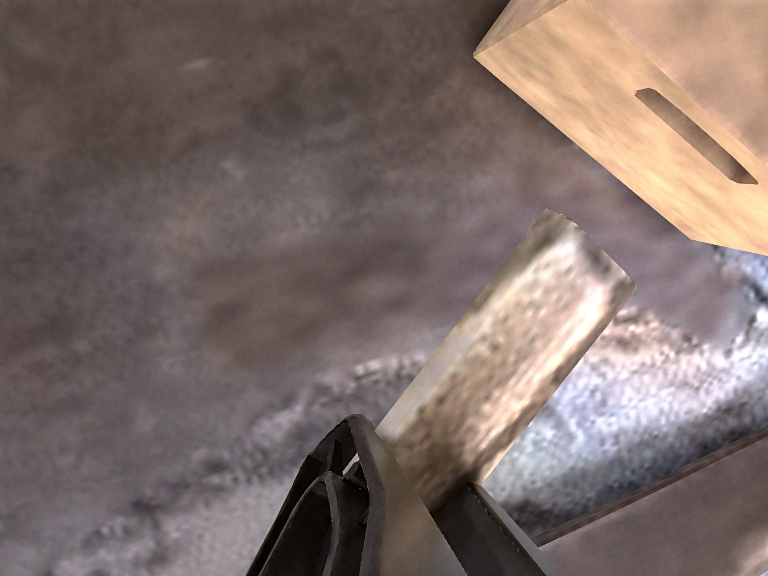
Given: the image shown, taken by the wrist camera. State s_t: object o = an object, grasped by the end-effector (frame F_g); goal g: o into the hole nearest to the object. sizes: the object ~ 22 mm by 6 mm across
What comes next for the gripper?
Roll the object 20° counterclockwise, as seen from its tail end. Shift the object 1.8 mm right and 1.8 mm to the near side. Then push it straight in.
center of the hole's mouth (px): [696, 137]
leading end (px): [595, 248]
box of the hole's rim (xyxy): [633, 88, 757, 184]
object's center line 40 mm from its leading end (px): [438, 448]
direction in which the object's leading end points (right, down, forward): [0.60, -0.79, -0.07]
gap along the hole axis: 21.5 mm
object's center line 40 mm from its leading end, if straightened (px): [440, 449]
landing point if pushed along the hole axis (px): [683, 134]
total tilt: 1°
